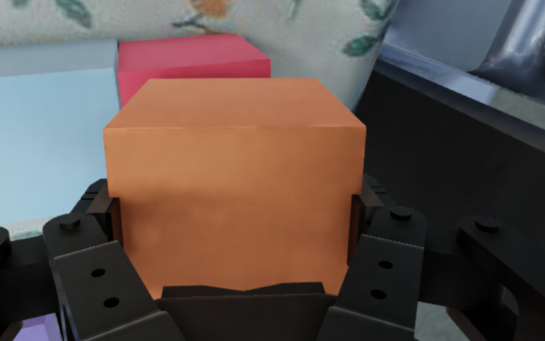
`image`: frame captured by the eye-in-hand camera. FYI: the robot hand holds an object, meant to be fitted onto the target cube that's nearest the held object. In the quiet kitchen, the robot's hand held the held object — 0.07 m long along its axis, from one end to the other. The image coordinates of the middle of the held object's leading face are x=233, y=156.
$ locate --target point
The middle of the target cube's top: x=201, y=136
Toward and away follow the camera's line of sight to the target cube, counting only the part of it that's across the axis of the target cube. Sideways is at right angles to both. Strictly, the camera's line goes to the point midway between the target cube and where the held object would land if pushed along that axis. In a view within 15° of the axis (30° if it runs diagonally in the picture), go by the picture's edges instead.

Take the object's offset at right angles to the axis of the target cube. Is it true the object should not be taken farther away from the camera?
Yes
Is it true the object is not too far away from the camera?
No
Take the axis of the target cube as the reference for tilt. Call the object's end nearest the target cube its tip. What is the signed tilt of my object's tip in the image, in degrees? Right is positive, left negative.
9.5°
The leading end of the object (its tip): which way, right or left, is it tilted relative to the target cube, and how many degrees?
Right, 9.5°
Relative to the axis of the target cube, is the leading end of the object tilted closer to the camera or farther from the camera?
farther
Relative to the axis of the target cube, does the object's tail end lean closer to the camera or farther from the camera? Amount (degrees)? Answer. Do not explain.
closer, 9.5 degrees
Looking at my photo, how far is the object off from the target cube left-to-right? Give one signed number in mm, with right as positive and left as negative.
+9 mm
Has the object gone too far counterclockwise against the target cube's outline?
No
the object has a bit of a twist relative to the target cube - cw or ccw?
cw
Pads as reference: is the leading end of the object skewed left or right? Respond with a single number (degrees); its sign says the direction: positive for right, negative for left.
0.9
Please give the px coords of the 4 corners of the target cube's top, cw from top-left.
x=116, y=71, x=271, y=57, x=272, y=188, x=135, y=210
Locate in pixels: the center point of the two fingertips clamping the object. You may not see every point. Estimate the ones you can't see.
x=233, y=188
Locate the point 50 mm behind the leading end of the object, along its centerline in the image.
x=235, y=210
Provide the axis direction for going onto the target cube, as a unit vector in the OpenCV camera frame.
[-0.24, -0.35, 0.90]
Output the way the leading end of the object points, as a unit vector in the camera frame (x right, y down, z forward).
[-0.03, -0.28, 0.96]
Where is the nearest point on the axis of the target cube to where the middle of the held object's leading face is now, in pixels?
x=211, y=157
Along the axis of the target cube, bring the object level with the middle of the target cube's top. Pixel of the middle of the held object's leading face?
x=222, y=135
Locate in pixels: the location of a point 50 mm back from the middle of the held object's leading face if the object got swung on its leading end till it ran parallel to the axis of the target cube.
x=267, y=220
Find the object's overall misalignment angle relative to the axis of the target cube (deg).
13.4 degrees
